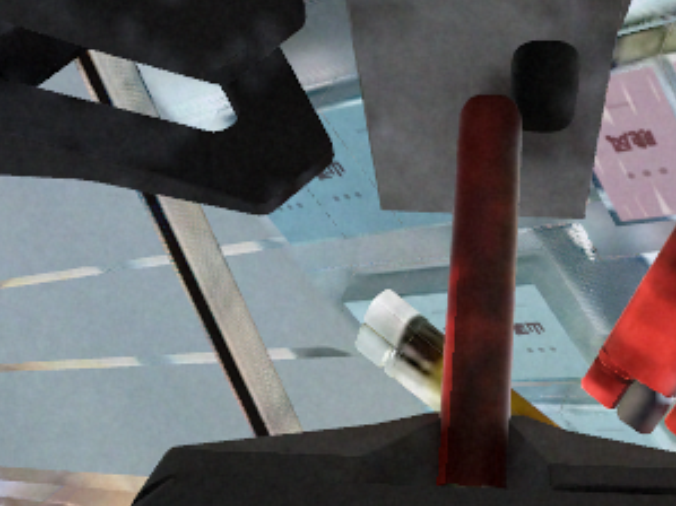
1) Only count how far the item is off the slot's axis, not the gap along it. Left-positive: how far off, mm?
8.3 mm
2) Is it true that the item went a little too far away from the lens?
Yes
